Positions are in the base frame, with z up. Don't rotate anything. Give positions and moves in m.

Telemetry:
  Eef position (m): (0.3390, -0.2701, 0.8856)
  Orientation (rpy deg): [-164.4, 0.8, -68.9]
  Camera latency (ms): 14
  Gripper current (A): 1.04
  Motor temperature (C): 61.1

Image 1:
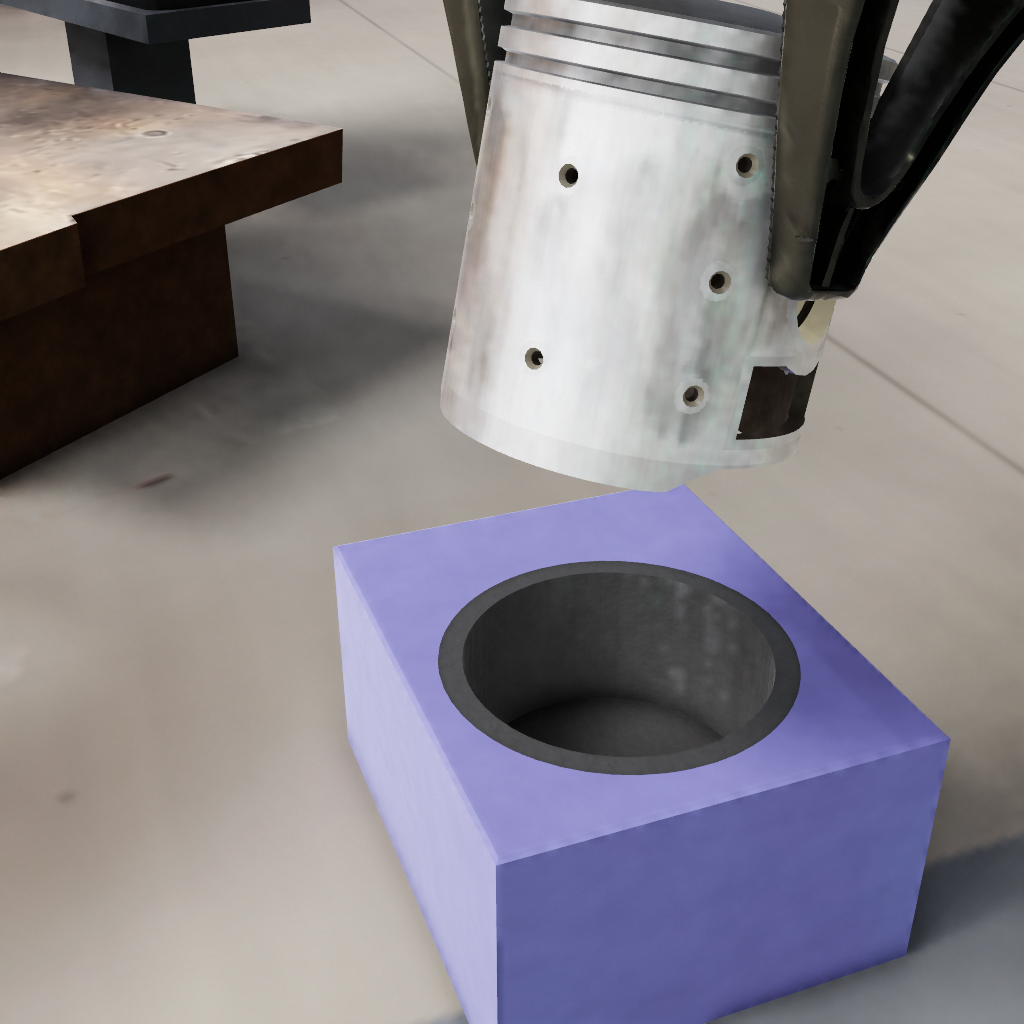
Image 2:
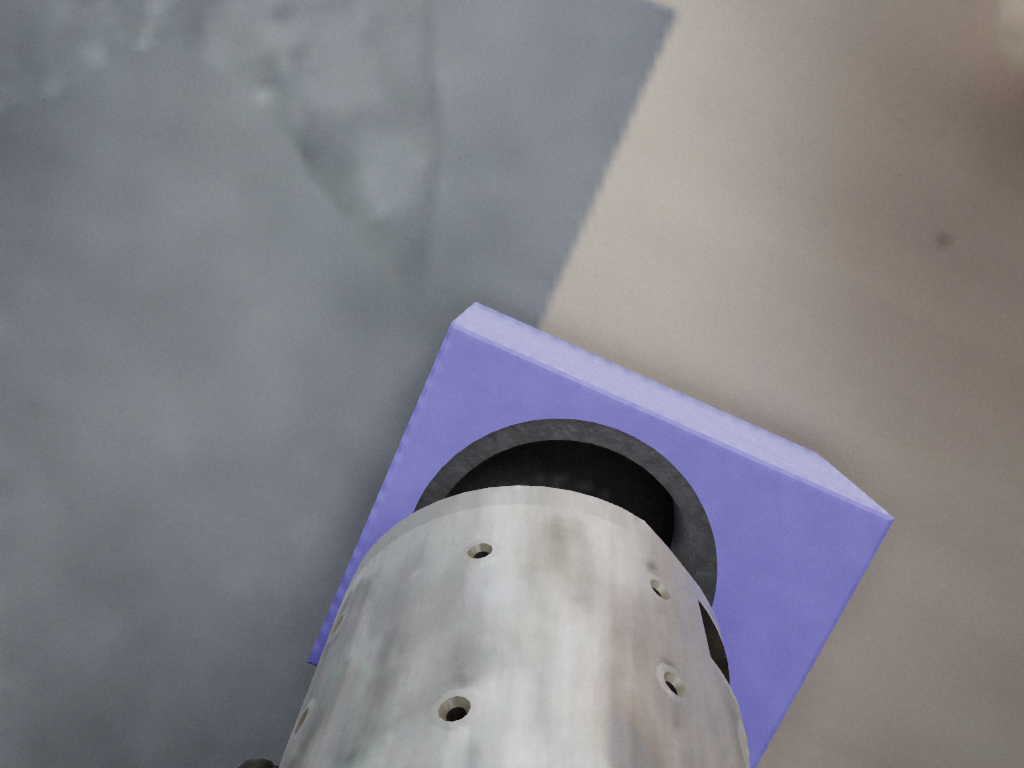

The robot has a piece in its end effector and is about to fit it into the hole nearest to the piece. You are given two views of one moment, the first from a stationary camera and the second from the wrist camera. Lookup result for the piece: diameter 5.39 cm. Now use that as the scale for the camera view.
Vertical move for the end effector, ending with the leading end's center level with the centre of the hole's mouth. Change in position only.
(0.0000, 0.0000, -0.0487)

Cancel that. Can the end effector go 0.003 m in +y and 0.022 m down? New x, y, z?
(0.3390, -0.2671, 0.8636)

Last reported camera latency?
14 ms
